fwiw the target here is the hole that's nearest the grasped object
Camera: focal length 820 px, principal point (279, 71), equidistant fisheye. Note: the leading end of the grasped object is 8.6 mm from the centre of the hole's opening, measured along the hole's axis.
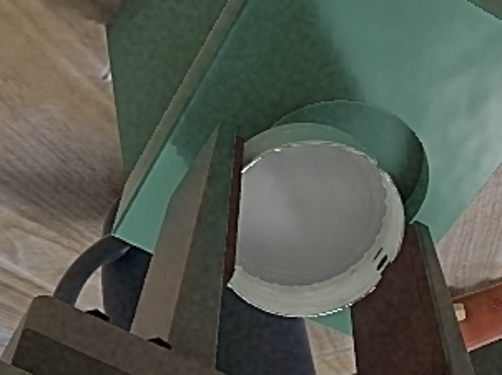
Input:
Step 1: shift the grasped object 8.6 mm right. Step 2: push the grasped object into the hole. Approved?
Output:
No. Swing the grasped object's back end 7° left and 10° to the far side, pivoting on its leading end. Then make that move, and push it straight in.

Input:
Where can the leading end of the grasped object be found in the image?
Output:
(299, 206)

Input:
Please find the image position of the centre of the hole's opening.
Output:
(337, 182)

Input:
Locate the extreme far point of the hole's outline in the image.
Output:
(342, 255)

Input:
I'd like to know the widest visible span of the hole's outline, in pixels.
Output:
184

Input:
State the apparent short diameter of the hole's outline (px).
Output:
154

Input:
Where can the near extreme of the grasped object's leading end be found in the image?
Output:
(289, 122)

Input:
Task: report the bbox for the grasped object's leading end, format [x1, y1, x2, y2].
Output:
[210, 121, 386, 284]

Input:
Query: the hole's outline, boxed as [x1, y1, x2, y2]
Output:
[245, 100, 428, 255]

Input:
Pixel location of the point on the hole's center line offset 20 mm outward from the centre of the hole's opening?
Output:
(344, 235)

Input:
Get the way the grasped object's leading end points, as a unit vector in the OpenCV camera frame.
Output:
[-0.11, -0.24, 0.96]

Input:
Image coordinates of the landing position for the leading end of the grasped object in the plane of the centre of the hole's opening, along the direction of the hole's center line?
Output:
(298, 184)

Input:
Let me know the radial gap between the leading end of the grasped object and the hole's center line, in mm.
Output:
8.6

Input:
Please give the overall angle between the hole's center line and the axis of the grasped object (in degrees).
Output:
12
